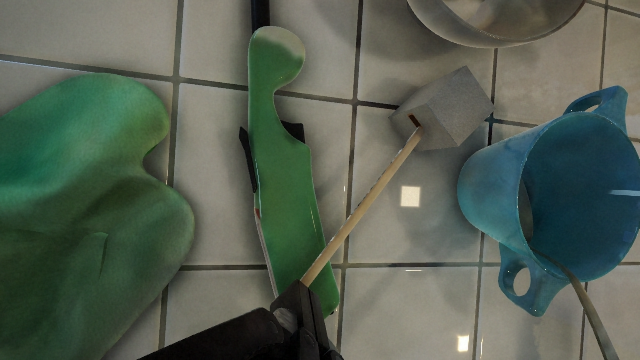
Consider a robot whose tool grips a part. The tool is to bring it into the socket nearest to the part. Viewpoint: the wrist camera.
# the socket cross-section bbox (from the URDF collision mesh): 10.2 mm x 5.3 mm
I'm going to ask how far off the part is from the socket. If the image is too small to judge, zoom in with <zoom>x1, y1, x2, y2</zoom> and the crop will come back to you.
<zoom>350, 100, 450, 200</zoom>
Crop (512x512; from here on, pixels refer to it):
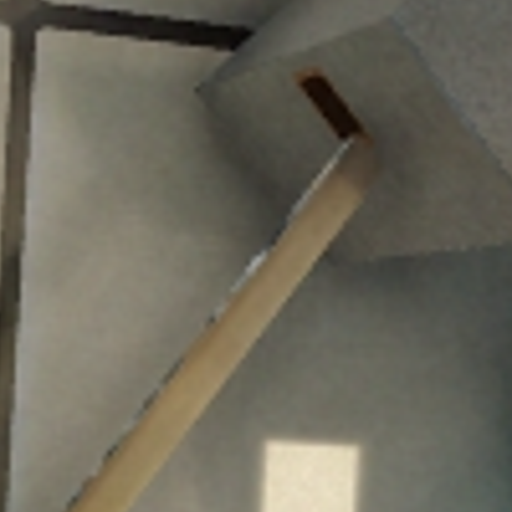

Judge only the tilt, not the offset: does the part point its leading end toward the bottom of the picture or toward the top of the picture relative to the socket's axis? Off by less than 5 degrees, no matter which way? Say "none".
up

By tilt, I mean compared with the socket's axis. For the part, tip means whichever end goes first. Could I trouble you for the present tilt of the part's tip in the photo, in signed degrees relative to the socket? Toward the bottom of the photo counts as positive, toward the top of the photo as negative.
-8°

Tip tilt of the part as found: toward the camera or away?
As found, the tip is tilted 2° away from the camera.

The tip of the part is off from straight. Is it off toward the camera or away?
away

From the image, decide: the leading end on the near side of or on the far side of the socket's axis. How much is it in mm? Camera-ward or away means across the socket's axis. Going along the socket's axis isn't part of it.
0.5 mm to the near side

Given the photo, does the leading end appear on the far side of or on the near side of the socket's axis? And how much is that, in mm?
0.5 mm to the near side

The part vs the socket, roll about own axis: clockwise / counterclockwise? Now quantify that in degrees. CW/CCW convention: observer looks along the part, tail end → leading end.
Hard to tell from this view: probably between 50 degrees clockwise and 6 degrees clockwise. A closer look or another angle would help.

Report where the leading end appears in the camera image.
(368,151)

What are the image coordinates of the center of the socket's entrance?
(333,109)

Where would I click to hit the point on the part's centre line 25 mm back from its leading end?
(251,303)

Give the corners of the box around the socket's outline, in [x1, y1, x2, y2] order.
[296, 72, 370, 144]

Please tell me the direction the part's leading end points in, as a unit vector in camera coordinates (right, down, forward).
[0.62, -0.75, 0.21]

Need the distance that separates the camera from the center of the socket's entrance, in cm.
19.7 cm

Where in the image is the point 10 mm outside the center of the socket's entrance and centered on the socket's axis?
(277,162)

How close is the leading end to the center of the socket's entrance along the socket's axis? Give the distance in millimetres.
1.1 mm

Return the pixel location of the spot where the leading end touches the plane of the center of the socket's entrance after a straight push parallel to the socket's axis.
(374,145)
